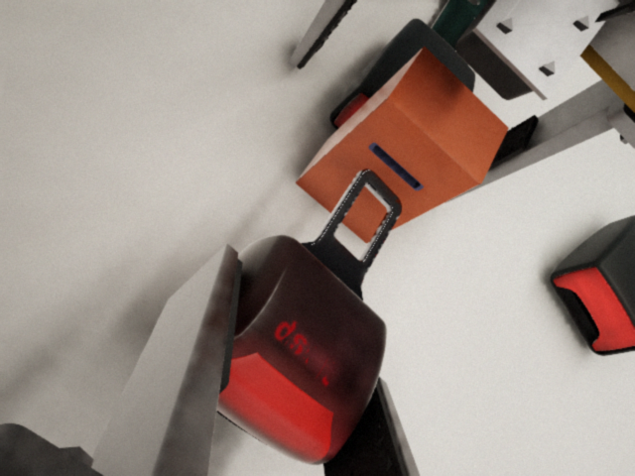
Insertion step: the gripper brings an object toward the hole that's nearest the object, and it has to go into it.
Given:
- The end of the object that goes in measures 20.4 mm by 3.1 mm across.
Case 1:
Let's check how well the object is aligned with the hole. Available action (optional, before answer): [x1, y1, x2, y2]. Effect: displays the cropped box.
[170, 40, 520, 390]
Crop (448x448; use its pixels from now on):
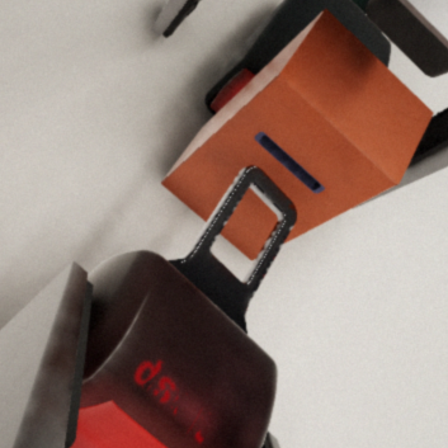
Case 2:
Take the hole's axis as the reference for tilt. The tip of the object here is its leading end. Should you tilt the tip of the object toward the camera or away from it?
away
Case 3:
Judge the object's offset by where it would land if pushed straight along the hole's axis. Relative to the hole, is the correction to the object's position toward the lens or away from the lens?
Away from the lens
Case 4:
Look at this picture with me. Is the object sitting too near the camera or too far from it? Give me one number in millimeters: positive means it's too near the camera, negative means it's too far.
+4 mm
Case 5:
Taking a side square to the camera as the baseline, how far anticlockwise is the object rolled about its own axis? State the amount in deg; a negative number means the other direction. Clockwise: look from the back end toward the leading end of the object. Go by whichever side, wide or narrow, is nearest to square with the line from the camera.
-26
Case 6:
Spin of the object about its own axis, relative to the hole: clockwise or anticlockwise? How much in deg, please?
9° clockwise
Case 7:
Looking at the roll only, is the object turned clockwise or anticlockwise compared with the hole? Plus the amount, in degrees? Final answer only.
9° clockwise
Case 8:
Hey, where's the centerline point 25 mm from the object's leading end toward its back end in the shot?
(230, 258)
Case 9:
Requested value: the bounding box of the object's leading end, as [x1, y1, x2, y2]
[248, 160, 300, 210]
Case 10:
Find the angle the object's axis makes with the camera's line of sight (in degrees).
55
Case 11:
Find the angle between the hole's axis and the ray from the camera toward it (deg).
49
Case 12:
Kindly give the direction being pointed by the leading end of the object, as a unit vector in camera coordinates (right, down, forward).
[0.49, -0.75, 0.45]
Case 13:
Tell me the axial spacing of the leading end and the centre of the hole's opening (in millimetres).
13
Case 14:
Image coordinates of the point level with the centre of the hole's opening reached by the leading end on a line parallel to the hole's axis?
(294, 155)
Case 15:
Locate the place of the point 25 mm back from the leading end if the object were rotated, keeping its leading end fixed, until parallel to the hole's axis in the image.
(231, 255)
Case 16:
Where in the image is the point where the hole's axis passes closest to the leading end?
(270, 194)
